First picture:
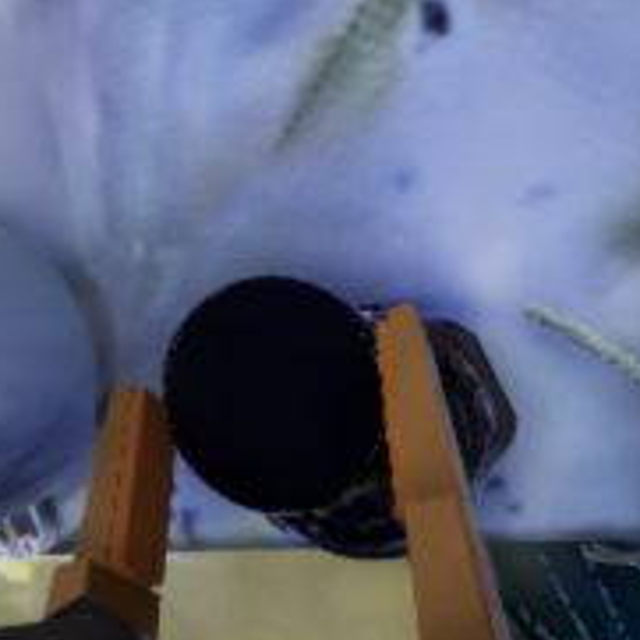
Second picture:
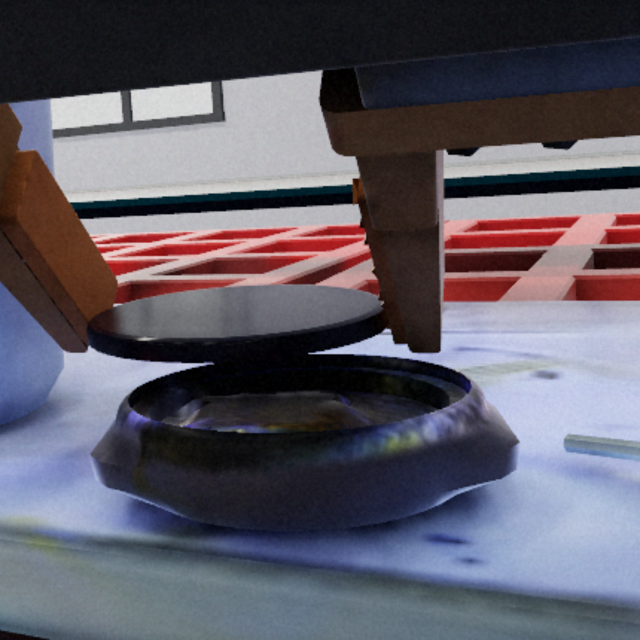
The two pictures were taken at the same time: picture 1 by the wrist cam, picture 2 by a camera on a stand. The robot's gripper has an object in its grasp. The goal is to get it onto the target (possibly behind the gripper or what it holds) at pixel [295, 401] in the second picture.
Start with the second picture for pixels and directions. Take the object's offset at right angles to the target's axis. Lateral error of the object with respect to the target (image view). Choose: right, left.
Left

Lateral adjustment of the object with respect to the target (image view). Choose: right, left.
Right

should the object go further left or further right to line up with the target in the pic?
further right

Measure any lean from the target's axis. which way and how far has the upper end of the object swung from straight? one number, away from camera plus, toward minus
-1.6°

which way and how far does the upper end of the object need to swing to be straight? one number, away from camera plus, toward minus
+1.6°

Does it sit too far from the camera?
Yes.
